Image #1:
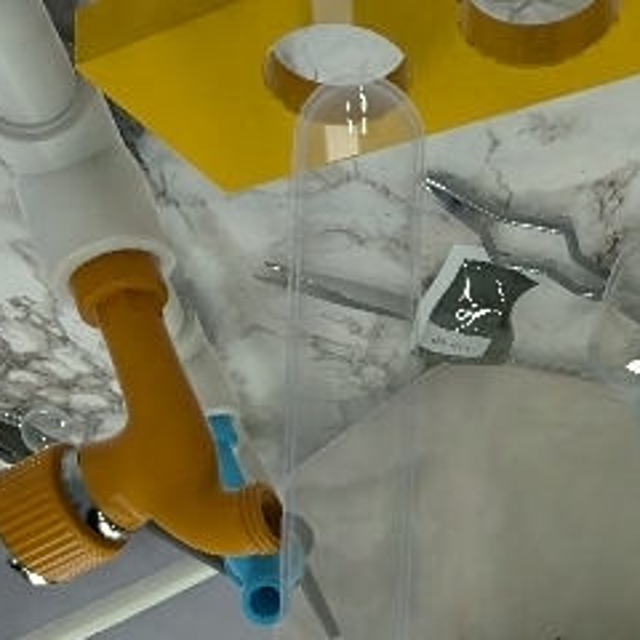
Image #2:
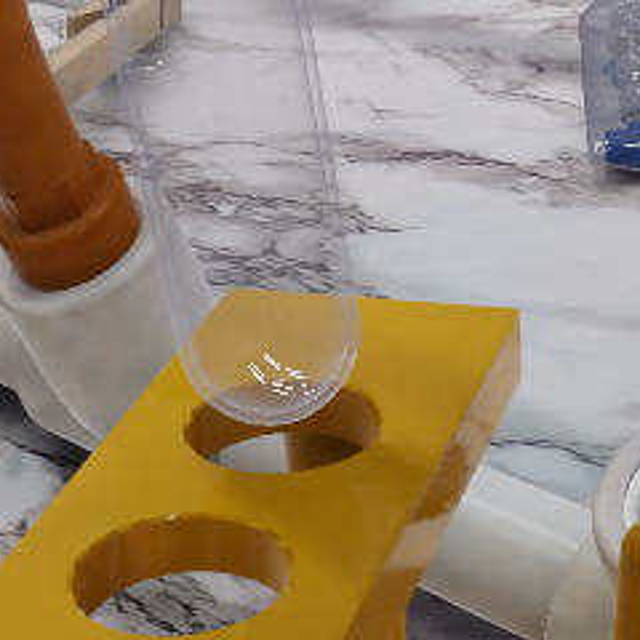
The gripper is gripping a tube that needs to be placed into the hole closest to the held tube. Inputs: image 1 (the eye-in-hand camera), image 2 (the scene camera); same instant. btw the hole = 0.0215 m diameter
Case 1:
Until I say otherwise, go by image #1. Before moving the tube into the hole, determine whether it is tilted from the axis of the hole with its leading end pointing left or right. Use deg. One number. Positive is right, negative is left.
1
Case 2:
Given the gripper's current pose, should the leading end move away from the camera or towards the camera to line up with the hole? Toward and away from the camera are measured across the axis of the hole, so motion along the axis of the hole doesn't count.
Away
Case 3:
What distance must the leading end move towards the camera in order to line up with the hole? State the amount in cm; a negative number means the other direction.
-0.46
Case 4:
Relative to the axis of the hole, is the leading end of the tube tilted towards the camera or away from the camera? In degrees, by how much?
13° towards
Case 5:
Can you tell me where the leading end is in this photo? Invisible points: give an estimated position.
(362, 79)
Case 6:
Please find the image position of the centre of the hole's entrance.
(337, 78)
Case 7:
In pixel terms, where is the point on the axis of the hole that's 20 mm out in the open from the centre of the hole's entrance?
(336, 200)
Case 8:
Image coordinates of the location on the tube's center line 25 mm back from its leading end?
(356, 253)
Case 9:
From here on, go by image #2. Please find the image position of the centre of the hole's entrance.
(283, 423)
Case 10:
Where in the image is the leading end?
(285, 419)
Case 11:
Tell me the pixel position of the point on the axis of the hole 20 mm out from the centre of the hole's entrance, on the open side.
(273, 249)
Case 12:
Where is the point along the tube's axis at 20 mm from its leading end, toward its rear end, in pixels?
(248, 231)
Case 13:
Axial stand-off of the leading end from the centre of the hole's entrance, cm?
0.34 cm
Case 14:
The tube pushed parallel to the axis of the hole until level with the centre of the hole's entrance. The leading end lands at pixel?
(287, 448)
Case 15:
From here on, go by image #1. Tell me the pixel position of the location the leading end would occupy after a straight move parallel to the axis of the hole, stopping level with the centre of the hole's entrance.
(362, 58)
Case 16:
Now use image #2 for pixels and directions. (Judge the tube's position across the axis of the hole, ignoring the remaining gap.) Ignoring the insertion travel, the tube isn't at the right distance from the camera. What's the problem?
It's too close to the camera.
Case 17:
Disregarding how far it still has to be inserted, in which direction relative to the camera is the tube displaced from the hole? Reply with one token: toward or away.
toward
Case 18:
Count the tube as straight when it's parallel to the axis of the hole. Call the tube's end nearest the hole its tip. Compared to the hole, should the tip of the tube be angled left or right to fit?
Left.
